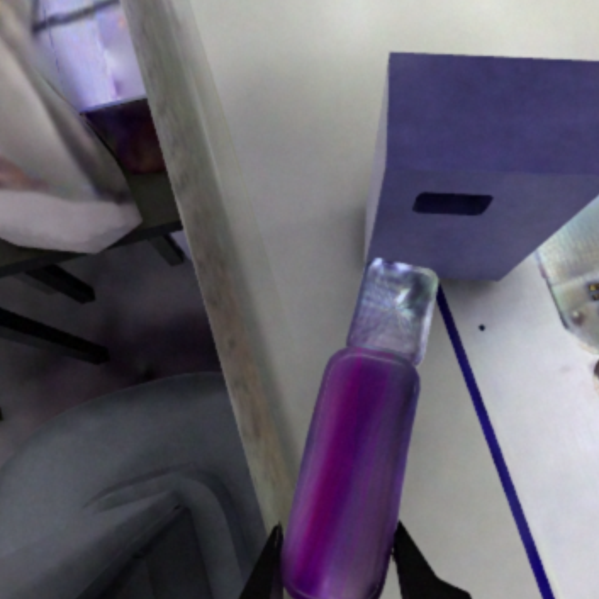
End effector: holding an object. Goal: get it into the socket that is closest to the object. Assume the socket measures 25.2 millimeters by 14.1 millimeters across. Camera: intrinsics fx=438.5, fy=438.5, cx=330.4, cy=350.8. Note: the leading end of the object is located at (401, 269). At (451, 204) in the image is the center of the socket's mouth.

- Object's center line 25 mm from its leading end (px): (386, 341)
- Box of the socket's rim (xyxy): [410, 191, 495, 215]
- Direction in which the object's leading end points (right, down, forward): [0.23, -0.94, 0.26]
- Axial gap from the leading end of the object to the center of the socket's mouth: 26.0 mm
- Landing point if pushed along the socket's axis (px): (403, 194)
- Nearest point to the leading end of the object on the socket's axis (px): (450, 277)
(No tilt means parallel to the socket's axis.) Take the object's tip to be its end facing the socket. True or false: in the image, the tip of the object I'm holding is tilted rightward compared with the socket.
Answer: True
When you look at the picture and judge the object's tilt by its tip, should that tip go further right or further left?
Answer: The tip should go further left.
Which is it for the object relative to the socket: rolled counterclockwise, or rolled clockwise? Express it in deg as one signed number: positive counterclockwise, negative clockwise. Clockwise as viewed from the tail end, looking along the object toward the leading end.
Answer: 2
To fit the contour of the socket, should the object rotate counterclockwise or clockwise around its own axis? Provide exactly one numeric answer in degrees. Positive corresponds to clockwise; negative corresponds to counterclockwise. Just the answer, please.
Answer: 2
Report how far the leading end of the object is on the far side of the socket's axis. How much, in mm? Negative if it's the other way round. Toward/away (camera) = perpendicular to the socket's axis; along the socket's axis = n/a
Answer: -8.5
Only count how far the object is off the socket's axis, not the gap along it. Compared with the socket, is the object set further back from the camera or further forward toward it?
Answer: Further forward
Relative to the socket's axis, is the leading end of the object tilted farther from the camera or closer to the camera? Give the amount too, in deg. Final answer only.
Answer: 8 degrees farther
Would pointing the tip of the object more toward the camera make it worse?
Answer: No
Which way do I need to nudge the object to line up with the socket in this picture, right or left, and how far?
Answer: Right, 15.7 mm
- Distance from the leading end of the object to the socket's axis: 17.8 mm
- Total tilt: 12 degrees
